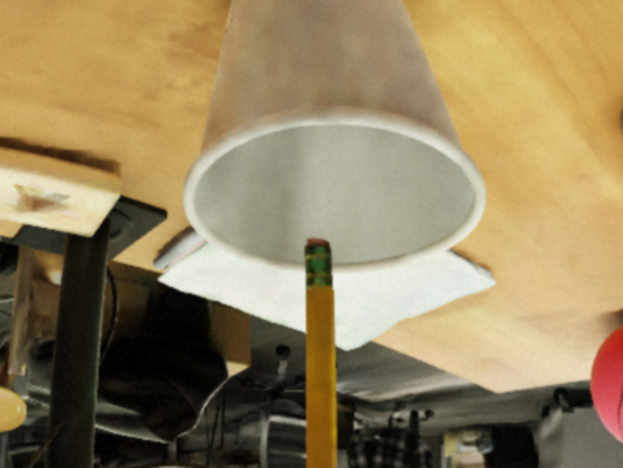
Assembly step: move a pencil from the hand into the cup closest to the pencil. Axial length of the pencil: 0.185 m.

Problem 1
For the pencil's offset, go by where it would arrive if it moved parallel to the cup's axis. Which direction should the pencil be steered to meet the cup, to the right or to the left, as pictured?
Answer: It should be steered to the right.
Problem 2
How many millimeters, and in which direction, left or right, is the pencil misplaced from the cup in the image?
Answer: 5.6 mm, left
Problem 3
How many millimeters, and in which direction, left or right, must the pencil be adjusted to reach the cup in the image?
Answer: 5.6 mm, right
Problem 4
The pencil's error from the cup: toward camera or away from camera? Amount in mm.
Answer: Away from camera, 17.0 mm.
